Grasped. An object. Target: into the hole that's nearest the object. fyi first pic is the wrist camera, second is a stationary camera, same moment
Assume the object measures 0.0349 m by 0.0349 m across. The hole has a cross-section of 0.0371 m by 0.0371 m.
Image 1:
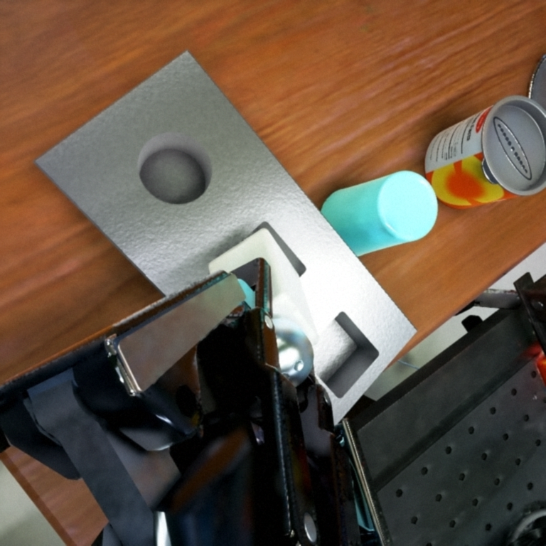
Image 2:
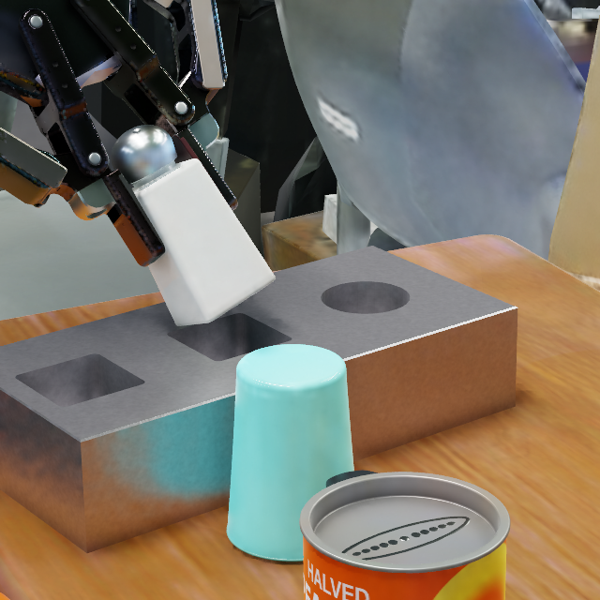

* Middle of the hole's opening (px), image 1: [263, 267]
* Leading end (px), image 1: [254, 270]
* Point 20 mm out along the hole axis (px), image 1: [274, 265]
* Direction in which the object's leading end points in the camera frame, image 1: [-0.17, -0.46, 0.87]
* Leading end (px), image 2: [226, 303]
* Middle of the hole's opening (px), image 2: [229, 336]
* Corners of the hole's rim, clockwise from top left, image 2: [164, 333], [240, 312], [294, 339], [217, 362]
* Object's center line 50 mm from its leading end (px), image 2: [165, 194]
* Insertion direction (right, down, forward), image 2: [0.01, 0.93, 0.36]
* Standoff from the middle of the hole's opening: 10.9 mm
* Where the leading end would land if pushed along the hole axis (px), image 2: [227, 328]
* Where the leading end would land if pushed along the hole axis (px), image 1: [249, 270]
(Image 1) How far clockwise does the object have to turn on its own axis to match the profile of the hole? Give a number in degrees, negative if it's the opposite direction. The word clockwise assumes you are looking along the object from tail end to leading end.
-4
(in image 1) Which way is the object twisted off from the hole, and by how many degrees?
Clockwise, 4°
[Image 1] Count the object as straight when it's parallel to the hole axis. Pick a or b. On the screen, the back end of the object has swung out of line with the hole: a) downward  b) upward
a
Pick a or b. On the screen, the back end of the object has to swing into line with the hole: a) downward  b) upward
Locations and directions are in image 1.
b
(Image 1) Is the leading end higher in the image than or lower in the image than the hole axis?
Lower
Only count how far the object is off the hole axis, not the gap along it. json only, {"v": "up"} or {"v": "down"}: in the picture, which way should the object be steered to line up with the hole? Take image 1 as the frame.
{"v": "up"}
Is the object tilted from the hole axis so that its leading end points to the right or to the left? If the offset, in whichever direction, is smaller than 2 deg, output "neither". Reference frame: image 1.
Right
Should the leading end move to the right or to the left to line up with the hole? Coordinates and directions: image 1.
Right
